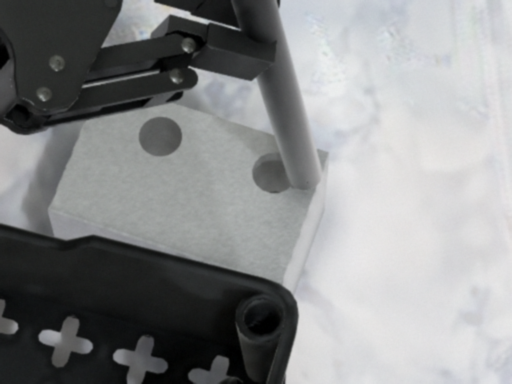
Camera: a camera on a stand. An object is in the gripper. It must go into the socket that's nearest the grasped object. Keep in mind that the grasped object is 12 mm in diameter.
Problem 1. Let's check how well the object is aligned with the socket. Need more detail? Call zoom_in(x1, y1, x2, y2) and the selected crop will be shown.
zoom_in(210, 90, 380, 260)
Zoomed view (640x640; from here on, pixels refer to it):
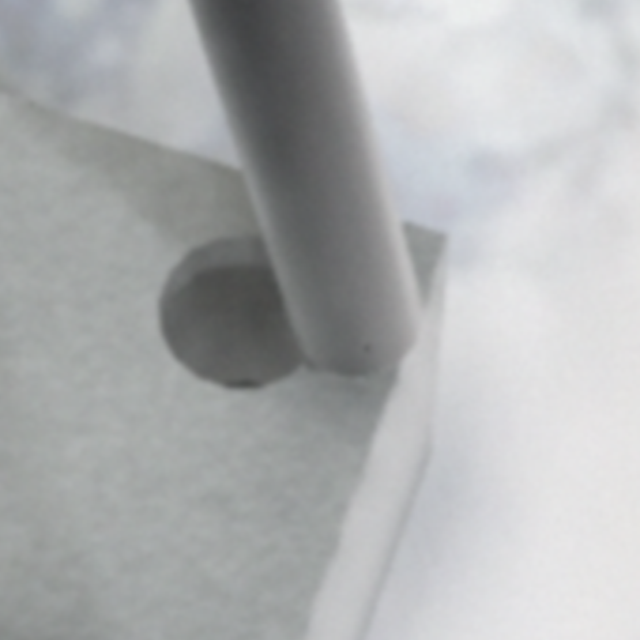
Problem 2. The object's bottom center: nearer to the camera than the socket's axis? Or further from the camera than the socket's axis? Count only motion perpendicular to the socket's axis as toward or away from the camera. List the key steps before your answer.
Bottom at [358, 319], socket at [241, 311]
Gap along the axis ≈ 4.2 mm
Pushed straight in, it lands at [357, 336]
Its miss has a component of 20.2 px nearer to the camera
Scale that way ≈ 9.81 px/mm
Offset = 20.2 / 9.81 = 2.1 mm
So: Nearer
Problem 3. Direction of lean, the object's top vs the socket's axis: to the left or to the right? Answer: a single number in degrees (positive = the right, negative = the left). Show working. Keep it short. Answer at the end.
Bottom at [358, 319]
50 mm back along its center line: [302, 127]
If it were straight, that would be at [372, 96]
The difference has a component of 69.2 px to the left
At about 11.49 px/mm, that's 69.2 / 11.49 = 6.0 mm
Its top leans asin(6.0 / 50) = 7° that way, so its bottom points to the right
So: -7
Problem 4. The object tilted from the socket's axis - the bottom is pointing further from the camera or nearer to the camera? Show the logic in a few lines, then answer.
If it were straight, the object would be seen about 23° from end-on
It's seen about 20° from end-on
Its top leans 23 - 20 = 3° nearer to the camera, so its bottom points further from the camera
So: Further
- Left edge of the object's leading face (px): [293, 319]
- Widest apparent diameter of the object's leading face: 131 px
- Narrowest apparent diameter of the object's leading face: 121 px
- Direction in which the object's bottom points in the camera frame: [0.12, 0.33, 0.94]
